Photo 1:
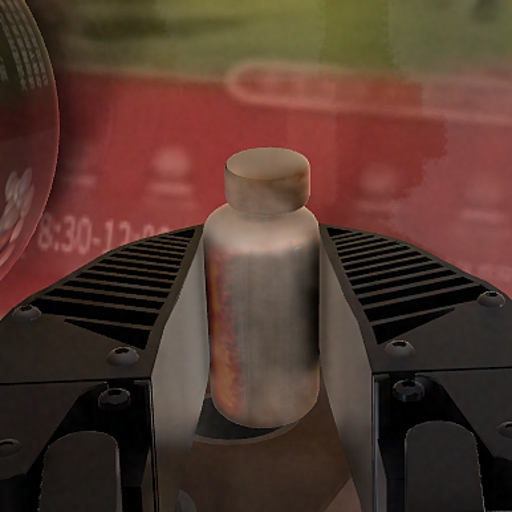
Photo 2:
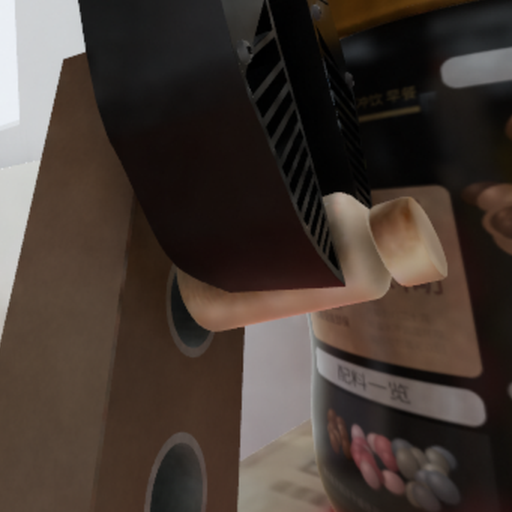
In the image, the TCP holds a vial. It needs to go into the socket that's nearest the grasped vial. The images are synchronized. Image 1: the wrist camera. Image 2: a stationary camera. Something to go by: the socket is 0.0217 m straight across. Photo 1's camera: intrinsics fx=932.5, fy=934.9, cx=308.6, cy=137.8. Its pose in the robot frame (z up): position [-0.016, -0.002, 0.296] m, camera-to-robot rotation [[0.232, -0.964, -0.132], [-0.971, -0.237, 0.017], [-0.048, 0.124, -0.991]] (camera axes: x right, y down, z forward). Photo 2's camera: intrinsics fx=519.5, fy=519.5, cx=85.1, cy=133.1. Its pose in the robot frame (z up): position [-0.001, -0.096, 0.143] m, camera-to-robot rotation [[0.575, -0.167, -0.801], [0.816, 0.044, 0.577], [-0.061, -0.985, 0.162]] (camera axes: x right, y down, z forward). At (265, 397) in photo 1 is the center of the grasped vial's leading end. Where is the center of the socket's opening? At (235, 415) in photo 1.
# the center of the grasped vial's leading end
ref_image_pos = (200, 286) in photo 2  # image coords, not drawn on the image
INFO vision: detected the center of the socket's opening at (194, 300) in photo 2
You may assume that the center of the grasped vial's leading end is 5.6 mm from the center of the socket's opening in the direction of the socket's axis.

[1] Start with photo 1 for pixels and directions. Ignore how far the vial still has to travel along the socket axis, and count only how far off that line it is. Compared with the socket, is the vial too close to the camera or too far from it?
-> Too close

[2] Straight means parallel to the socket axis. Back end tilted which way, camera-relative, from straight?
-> Toward the camera.

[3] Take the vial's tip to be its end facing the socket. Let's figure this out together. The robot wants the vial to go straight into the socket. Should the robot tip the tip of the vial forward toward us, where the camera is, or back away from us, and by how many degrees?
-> Forward toward us, 14 degrees.

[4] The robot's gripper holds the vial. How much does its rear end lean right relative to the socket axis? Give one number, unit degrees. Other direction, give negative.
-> 0

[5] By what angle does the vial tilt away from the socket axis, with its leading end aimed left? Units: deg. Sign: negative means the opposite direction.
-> 0

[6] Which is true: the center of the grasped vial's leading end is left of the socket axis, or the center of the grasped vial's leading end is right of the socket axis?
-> right

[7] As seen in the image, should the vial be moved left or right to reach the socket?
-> Left
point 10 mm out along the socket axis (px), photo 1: (234, 366)
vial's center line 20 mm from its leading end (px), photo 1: (263, 307)
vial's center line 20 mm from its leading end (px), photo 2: (279, 265)
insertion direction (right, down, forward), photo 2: [-0.76, 0.15, 0.64]
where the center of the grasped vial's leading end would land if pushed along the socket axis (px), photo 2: (179, 285)
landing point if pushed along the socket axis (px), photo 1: (265, 425)

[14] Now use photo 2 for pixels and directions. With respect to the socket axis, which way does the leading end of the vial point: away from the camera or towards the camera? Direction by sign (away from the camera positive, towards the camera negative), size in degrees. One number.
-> +4

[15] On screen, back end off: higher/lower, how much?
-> Higher, 14°

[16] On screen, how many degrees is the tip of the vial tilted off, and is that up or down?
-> 14°, down
